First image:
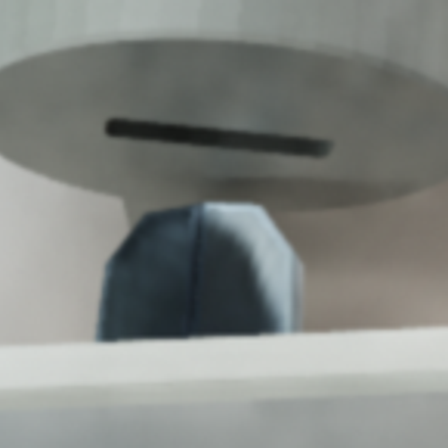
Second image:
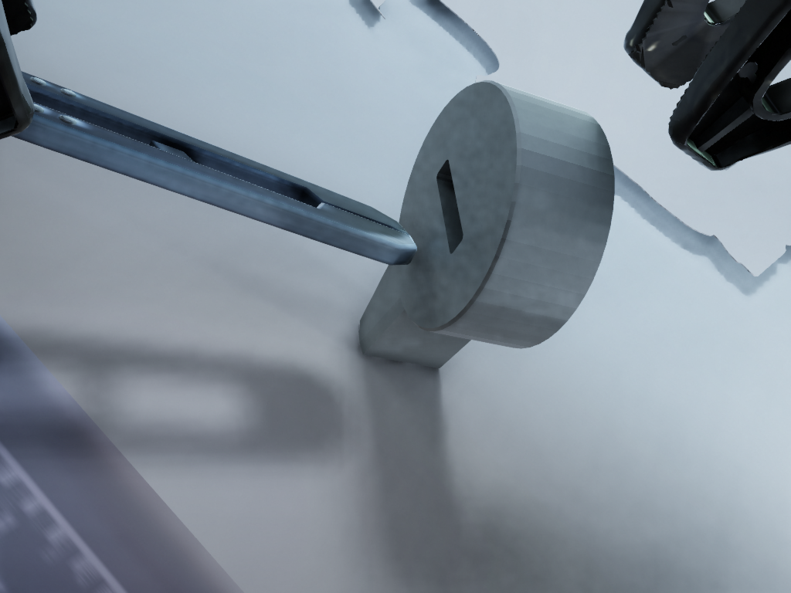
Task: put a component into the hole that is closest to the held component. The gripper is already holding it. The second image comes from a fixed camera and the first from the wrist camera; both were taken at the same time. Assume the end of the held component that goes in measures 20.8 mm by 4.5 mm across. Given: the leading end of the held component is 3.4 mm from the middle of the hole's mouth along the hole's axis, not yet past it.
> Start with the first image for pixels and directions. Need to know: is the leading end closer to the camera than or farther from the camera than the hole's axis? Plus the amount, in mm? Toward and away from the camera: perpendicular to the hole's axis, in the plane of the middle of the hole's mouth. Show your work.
The first image: leading end at [206, 209], hole at [219, 138]
The second image: leading end at [406, 244], hole at [449, 205]
Let g be the gap along the axis, d the offset away from the first image's camera, and s the offset to the right in the first image
s ≈ -0.7 mm
In the first image it looks 7.2 mm out along the axis: 0.95 g + 0.32 d = 7.2
In the second image it looks 9.7 mm across the axis (down is positive): 0.82 d + 0.58 s = 9.7
Solving: g = 3.4 mm, d = 12.3 mm
Final answer: 12.3 mm farther

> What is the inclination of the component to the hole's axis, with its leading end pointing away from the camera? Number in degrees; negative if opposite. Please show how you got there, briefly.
If it were straight, the component would be seen about 74° from end-on
It's seen about 66° from end-on
Its back end leans 74 - 66 = 8° closer to the camera, so its leading end points farther from the camera
Final answer: 8

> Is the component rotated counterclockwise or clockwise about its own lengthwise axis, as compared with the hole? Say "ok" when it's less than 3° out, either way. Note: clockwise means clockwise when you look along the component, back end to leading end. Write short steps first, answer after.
Across its leading end, its midline runs from [145, 213] to [270, 204]
Matched to the hole, that would run from [141, 202] to [271, 216]
So it's rolled about 25° counterclockwise
Final answer: Counterclockwise

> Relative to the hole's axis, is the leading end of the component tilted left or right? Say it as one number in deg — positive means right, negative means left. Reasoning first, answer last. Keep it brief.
Leading end at [206, 209]
10 mm back along its center line: [200, 301]
If it were straight, that would be at [199, 305]
The difference has a component of 0.4 px right
At about 9.92 px/mm, that's 0.4 / 9.92 = 0.0 mm
Its back end leans asin(0.0 / 10) = 0° that way
Final answer: 0
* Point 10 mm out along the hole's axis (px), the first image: [211, 241]
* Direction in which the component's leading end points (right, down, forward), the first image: [0.07, -0.95, 0.29]
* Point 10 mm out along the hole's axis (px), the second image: [402, 193]
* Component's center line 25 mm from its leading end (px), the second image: [296, 204]
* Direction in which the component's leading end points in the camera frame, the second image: [0.84, 0.28, 0.47]
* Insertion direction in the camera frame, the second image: [0.90, 0.19, 0.38]
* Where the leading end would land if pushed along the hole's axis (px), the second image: [421, 247]
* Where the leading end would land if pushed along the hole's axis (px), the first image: [209, 177]

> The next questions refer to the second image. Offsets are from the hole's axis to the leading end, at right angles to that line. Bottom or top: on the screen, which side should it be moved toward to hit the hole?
top

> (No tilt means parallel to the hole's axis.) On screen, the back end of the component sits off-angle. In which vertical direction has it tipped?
Up

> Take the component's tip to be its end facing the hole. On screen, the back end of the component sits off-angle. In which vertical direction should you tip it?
Down

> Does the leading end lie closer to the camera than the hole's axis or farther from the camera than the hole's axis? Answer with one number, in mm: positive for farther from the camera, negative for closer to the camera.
8.0

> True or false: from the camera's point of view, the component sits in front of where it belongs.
False
